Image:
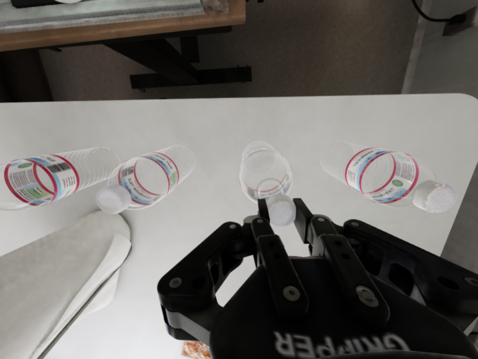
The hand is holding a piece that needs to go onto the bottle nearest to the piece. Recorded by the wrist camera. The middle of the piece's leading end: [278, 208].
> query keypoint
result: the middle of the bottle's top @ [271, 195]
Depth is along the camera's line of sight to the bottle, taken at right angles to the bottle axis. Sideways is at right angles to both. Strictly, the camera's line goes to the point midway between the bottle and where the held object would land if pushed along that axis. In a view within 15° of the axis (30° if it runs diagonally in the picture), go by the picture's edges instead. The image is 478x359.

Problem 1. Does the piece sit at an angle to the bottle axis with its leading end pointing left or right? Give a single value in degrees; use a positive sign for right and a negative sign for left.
0
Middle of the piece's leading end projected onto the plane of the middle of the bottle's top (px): [278, 207]
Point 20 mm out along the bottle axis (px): [275, 205]
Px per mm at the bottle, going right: 1.1
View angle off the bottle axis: 24°

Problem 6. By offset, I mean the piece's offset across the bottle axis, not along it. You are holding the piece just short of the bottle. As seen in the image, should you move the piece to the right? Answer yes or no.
No

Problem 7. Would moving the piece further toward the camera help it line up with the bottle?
Yes

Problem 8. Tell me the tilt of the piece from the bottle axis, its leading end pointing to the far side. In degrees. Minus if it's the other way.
2
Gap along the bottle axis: 1.7 mm
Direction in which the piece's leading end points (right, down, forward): [0.06, -0.28, 0.96]
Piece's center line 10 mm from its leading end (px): [280, 213]
